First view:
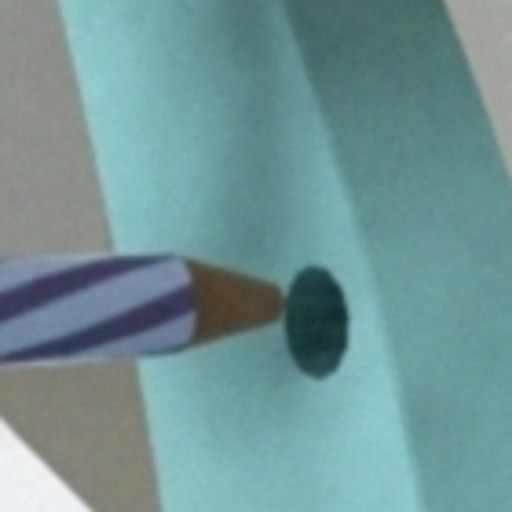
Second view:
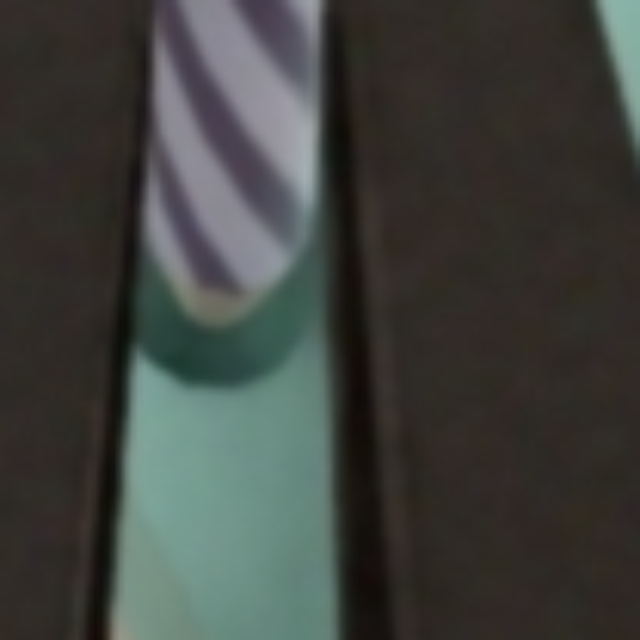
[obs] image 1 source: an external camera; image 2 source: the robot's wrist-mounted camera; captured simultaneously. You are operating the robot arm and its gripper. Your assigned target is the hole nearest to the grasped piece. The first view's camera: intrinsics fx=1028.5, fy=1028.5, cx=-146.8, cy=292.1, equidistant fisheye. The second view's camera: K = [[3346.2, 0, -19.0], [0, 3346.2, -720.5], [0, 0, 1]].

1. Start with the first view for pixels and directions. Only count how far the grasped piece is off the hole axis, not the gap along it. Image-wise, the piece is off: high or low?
High
